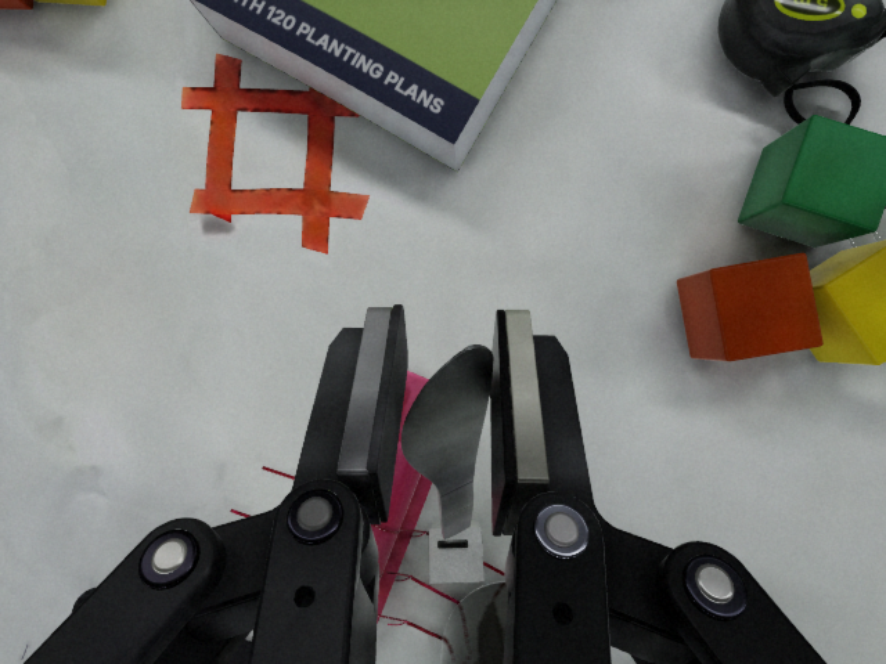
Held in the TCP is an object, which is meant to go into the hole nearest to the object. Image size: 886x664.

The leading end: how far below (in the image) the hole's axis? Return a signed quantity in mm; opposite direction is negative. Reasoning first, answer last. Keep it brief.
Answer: Leading end at (456, 530), hole at (452, 544)
Gap along the axis ≈ 15.5 mm
Pushed straight in, it lands at (456, 533)
Its miss has a component of 10.8 px toward the top of the picture
Scale that way ≈ 1.97 px/mm
Offset = 10.8 / 1.97 = 5.5 mm
So: -5.5
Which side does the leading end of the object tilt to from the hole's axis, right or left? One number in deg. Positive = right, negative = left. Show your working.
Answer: Leading end at (456, 530)
50 mm back along its center line: (455, 516)
If it were straight, that would be at (456, 520)
The difference has a component of 1.6 px left
At about 2.3 px/mm, that's 1.6 / 2.3 = 0.7 mm
Its rear end leans asin(0.7 / 50) = 1° that way, so its leading end points right
So: 1
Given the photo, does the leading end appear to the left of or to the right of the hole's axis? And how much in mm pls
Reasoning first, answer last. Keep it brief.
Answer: Leading end at (456, 530), hole at (452, 544)
Gap along the axis ≈ 15.5 mm
Pushed straight in, it lands at (456, 533)
Its miss has a component of 3.6 px right
Scale that way ≈ 1.84 px/mm
Offset = 3.6 / 1.84 = 2.0 mm
So: 2.0 mm right
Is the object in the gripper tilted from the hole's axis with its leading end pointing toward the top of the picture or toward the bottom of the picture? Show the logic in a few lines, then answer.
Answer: Leading end at (456, 530)
50 mm back along its center line: (455, 516)
If it were straight, that would be at (456, 520)
The difference has a component of 4.6 px toward the top of the picture
At about 2.42 px/mm, that's 4.6 / 2.42 = 1.9 mm
Its rear end leans asin(1.9 / 50) = 2° that way, so its leading end points toward the bottom of the picture
So: down
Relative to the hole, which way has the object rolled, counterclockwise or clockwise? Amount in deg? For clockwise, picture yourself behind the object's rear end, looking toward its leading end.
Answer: 24° counterclockwise
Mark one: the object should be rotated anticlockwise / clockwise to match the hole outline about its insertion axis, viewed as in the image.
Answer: clockwise
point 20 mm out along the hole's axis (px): (452, 541)
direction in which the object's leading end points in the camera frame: [0.03, 0.46, 0.89]
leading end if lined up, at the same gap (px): (452, 542)
